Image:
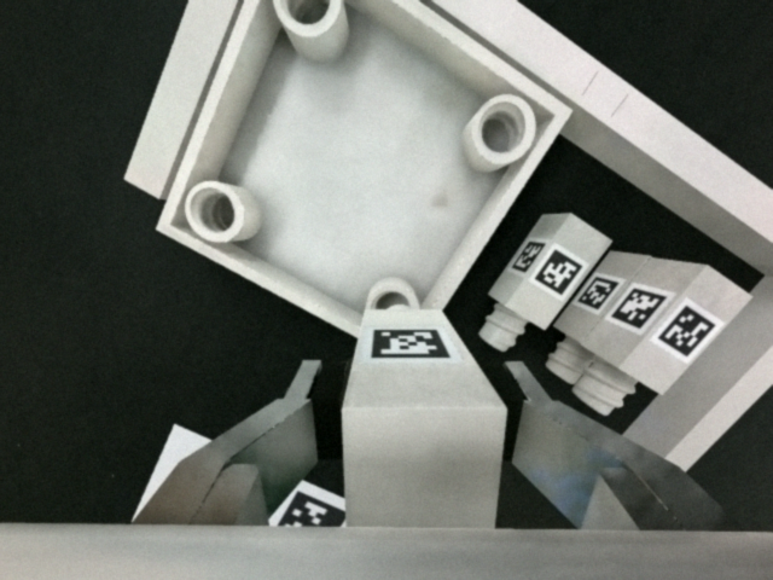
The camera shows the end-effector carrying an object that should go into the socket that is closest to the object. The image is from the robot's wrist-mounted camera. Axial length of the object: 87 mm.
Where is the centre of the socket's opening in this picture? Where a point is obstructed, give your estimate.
[391, 310]
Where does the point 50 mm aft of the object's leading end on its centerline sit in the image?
[407, 376]
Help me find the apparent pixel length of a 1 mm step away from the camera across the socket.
1.6
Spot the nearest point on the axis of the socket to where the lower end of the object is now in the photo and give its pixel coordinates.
[392, 327]
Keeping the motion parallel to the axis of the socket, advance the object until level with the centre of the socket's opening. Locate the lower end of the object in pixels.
[397, 306]
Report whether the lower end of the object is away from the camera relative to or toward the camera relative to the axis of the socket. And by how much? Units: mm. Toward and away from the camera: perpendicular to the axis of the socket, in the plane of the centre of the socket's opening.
Toward, 1.8 mm
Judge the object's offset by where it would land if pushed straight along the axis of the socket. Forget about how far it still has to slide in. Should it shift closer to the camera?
No
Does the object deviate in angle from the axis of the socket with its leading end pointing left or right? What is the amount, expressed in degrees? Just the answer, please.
Left, 0.6 degrees
